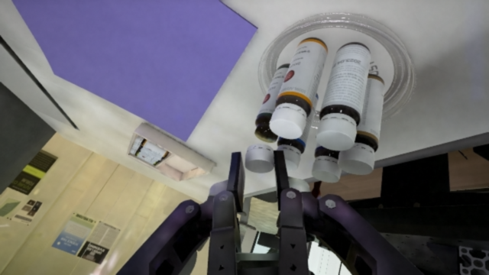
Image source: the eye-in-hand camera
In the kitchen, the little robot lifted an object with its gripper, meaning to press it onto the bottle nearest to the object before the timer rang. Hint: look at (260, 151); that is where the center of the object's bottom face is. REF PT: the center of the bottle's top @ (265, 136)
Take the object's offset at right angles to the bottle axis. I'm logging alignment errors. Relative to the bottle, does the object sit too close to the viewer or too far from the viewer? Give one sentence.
It sits too far from the viewer.
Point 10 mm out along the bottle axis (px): (261, 147)
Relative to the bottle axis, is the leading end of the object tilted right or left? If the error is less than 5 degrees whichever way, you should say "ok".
Left
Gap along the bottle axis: 12 mm
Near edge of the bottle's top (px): (267, 130)
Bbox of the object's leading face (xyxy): [246, 143, 273, 158]
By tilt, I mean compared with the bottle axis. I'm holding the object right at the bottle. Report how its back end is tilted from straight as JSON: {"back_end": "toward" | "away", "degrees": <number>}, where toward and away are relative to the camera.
{"back_end": "toward", "degrees": 8}
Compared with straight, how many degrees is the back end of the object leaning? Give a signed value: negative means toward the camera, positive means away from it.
-8°
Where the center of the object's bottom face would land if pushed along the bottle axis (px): (265, 138)
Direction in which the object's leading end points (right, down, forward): [0.10, -0.82, 0.57]
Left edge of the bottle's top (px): (254, 132)
